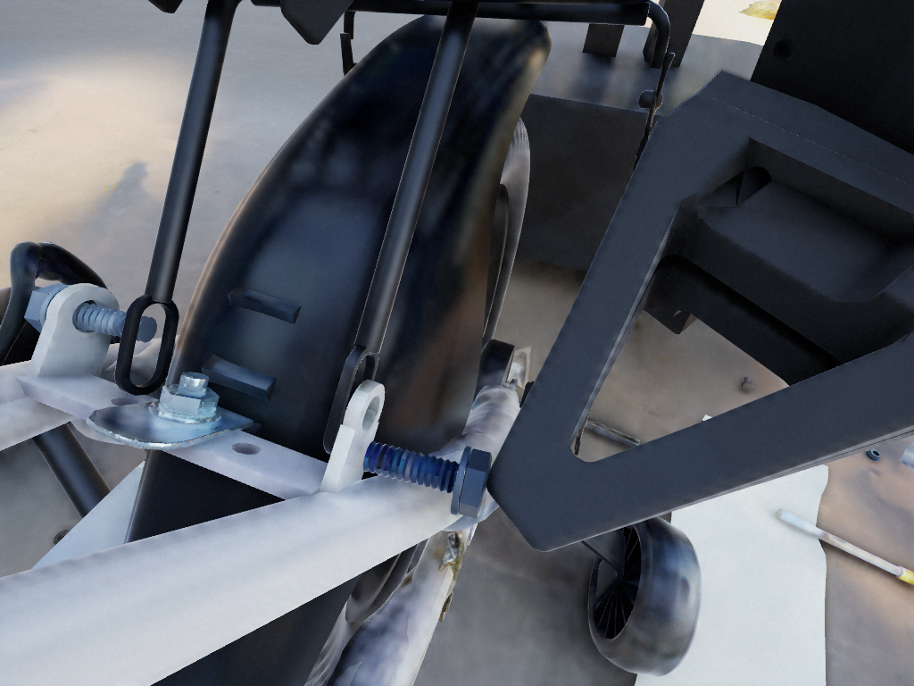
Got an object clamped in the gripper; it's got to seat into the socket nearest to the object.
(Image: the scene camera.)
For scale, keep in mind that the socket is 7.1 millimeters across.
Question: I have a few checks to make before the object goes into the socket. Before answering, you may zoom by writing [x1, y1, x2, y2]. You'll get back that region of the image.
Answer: [270, 340, 550, 620]
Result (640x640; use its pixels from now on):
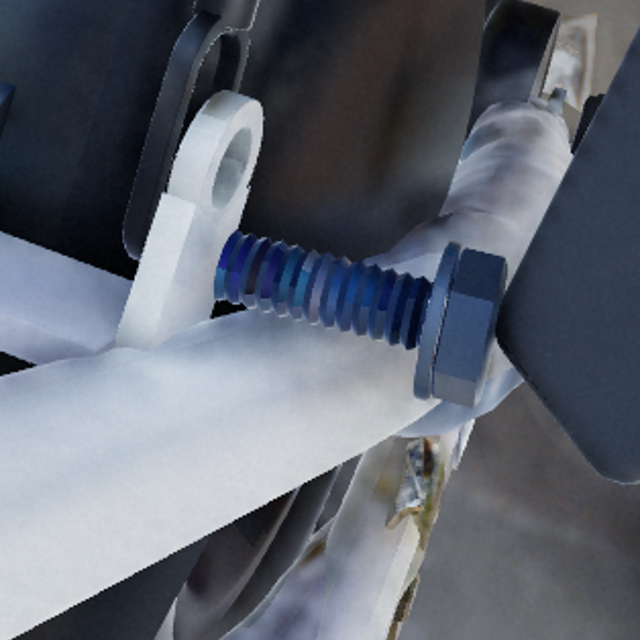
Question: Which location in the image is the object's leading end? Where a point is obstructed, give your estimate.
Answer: (228, 264)
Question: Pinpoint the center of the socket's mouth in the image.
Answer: (232, 168)
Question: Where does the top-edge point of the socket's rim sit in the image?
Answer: (247, 127)
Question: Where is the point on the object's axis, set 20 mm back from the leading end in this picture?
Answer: (469, 327)
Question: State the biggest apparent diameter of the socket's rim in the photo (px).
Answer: 88 px
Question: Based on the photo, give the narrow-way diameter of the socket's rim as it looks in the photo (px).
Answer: 27 px
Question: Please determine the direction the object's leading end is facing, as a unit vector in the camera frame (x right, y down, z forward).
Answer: [-0.97, -0.20, 0.16]
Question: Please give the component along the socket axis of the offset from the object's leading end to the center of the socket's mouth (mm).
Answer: 3 mm
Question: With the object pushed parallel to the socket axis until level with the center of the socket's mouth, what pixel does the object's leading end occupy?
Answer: (197, 254)
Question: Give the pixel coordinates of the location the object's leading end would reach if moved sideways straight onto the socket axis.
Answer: (262, 178)
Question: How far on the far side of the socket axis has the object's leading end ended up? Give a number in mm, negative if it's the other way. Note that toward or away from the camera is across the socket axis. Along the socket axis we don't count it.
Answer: -1
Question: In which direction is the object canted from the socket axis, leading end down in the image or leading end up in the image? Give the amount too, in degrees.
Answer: down, 4°
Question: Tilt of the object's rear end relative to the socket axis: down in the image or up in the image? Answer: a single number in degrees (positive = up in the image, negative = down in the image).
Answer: 4
